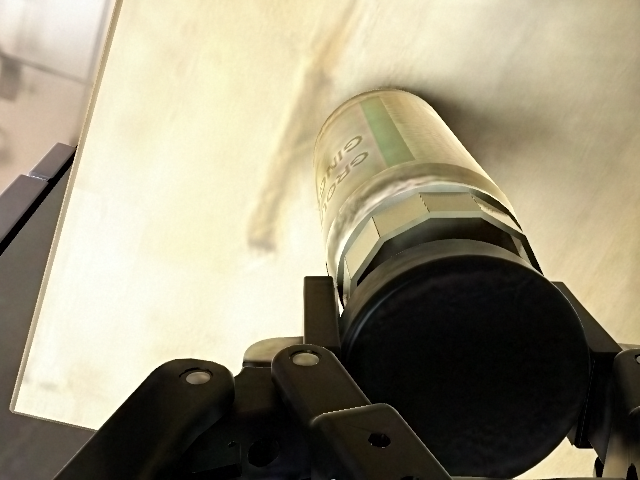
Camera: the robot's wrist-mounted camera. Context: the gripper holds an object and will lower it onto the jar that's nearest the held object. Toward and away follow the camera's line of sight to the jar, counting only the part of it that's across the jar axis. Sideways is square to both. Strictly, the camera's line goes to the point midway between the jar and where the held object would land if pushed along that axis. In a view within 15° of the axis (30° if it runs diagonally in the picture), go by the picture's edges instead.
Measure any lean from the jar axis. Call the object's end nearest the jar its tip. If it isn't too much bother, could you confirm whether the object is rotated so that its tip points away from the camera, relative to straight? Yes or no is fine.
Yes

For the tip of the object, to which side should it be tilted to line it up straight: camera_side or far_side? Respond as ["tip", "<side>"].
["tip", "camera_side"]

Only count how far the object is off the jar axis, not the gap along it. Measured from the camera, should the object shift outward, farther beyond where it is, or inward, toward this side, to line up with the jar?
Inward
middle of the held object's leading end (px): [448, 350]
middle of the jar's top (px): [445, 301]
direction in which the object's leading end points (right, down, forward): [-0.03, -0.22, 0.97]
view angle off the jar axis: 33°
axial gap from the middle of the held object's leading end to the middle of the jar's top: 7.1 mm
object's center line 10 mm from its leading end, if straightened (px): [461, 378]
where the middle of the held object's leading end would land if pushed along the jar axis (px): [440, 332]
